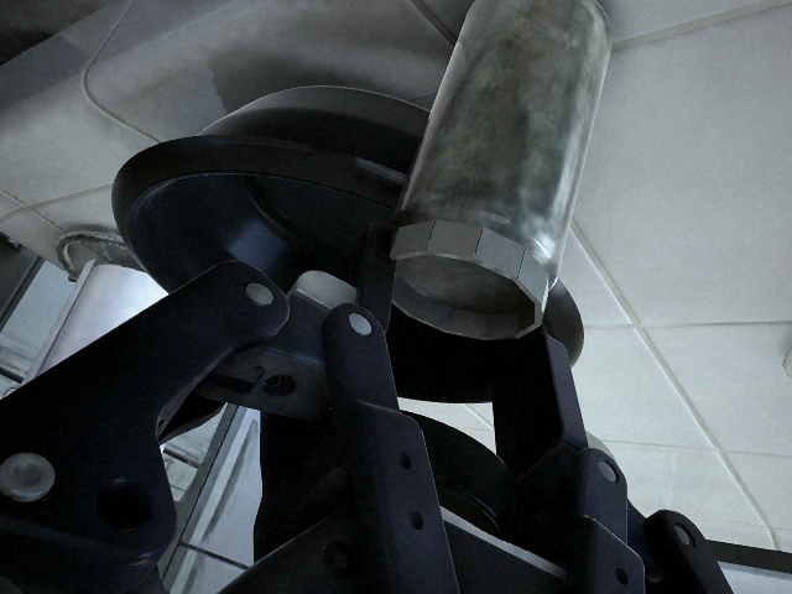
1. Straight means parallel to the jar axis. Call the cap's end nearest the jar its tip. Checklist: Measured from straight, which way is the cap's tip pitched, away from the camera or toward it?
The tip is pitched 12° away from the camera.

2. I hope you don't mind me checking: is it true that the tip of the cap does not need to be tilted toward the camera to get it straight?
No

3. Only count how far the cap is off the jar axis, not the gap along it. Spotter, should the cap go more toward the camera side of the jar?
Yes

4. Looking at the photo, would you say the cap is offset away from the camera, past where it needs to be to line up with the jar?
Yes

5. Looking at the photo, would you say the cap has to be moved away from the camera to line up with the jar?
No
